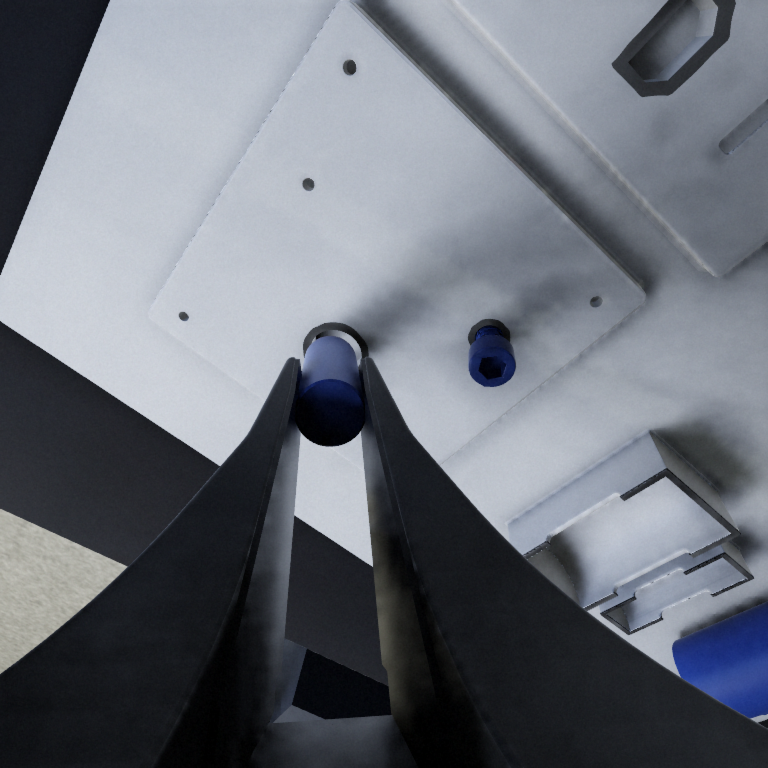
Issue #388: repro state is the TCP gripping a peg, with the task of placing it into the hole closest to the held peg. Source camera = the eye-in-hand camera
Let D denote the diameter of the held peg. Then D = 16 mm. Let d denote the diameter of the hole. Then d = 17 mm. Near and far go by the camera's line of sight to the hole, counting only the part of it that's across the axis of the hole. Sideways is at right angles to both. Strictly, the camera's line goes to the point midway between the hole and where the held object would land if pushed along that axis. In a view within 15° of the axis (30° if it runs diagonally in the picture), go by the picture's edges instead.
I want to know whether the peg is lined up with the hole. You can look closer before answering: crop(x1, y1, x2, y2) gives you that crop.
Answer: crop(220, 290, 470, 540)
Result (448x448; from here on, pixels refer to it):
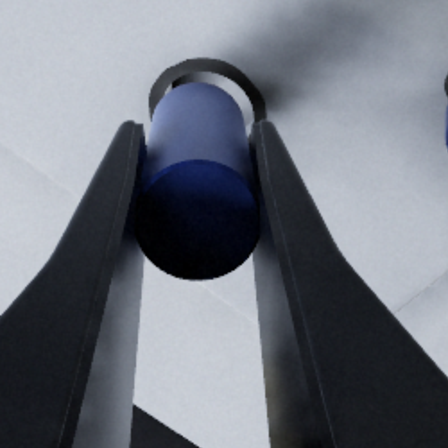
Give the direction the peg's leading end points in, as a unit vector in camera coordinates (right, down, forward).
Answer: [-0.10, -0.28, 0.95]
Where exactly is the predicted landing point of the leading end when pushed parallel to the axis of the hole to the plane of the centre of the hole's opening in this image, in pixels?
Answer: (207,106)
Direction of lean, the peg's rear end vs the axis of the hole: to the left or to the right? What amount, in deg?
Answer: 5.7° right
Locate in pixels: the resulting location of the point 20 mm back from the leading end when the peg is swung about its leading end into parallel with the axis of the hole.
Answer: (170,189)
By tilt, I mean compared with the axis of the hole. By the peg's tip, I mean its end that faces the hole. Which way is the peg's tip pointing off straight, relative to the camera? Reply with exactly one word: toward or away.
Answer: away
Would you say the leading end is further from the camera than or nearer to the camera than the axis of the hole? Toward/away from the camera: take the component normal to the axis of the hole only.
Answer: nearer
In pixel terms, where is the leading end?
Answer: (198,127)
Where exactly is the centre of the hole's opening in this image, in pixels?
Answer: (207,114)
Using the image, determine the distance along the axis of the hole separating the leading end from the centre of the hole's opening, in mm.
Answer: 7.6
